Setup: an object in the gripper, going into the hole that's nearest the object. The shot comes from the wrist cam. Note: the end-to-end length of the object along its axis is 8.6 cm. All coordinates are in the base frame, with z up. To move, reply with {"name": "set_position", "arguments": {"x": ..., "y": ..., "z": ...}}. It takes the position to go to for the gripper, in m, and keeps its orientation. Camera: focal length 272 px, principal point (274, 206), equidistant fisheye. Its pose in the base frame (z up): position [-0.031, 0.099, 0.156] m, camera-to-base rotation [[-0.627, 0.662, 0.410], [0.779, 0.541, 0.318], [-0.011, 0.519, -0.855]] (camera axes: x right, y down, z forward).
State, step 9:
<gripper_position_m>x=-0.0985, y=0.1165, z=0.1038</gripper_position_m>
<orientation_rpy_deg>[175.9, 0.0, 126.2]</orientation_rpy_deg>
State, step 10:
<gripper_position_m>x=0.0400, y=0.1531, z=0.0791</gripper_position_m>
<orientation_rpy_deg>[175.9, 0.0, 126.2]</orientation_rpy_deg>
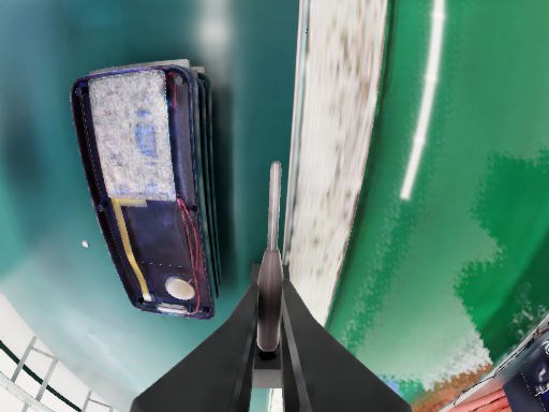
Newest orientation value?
[175.9, 0.0, 126.2]
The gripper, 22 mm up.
{"name": "set_position", "arguments": {"x": 0.0400, "y": 0.1531, "z": 0.1011}}
